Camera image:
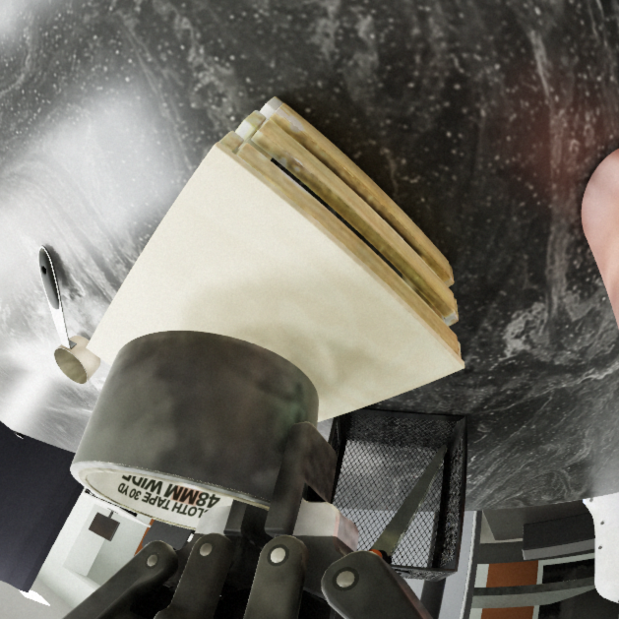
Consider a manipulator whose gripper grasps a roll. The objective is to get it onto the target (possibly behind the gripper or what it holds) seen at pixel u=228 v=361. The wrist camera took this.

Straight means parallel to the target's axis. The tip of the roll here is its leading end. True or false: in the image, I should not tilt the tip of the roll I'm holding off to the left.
True

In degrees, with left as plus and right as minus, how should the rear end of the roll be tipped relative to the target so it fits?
+8.9°

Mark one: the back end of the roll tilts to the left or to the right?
right

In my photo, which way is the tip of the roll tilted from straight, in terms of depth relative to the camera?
Away from the camera

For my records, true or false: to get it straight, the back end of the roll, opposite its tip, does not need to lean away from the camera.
False

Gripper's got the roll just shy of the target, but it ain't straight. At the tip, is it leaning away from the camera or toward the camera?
Away

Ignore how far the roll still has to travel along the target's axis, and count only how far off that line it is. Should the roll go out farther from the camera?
No

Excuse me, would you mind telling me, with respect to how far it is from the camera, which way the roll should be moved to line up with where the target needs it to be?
Nearer the camera
